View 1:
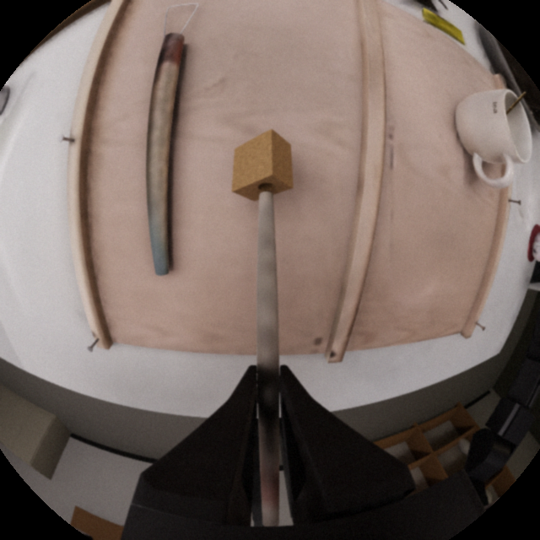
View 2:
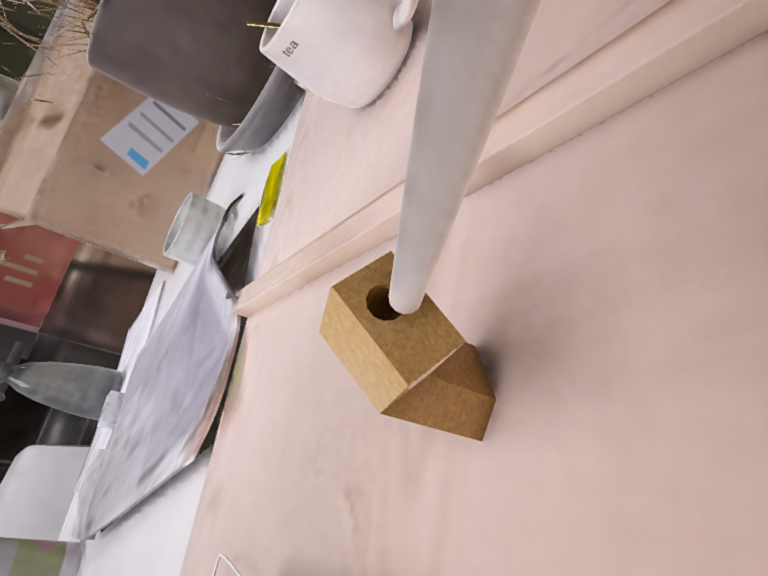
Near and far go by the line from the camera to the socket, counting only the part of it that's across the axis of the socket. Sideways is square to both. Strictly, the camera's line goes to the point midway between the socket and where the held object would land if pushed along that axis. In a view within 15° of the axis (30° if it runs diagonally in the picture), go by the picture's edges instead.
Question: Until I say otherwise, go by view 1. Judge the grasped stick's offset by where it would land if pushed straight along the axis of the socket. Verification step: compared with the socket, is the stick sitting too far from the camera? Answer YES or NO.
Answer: YES
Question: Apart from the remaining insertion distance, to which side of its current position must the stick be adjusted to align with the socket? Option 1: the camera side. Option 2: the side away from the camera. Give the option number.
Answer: 1
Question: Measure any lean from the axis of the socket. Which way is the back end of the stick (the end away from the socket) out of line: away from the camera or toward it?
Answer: Toward it
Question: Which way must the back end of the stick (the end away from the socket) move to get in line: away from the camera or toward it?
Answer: Away from the camera
